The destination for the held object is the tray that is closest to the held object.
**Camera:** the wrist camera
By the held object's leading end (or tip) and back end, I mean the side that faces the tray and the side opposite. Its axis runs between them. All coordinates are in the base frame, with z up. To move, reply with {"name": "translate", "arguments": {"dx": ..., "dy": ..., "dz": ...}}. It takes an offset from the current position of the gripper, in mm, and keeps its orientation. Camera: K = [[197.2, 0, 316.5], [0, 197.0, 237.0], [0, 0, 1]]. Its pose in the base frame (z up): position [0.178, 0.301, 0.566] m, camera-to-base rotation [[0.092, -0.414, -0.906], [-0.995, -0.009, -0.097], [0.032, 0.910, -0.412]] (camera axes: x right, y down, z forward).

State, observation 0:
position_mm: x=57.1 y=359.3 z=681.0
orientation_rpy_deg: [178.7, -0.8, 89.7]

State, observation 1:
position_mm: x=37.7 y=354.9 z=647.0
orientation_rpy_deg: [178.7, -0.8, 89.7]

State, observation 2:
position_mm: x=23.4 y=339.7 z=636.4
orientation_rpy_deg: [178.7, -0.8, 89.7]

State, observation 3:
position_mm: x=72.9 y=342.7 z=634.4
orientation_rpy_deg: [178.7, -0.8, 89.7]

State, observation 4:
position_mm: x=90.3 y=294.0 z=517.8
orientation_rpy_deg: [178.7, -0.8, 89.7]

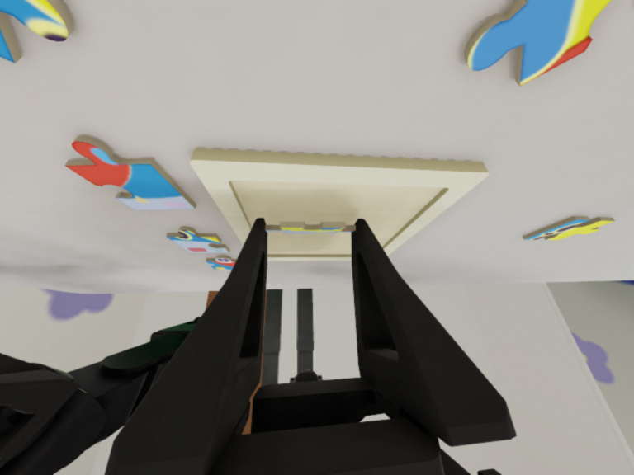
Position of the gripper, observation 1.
x=37.7 y=354.9 z=647.0
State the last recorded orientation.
[178.7, -0.8, 89.7]
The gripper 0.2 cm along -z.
{"name": "translate", "arguments": {"dx": 0.0, "dy": 0.0, "dz": -2.0}}
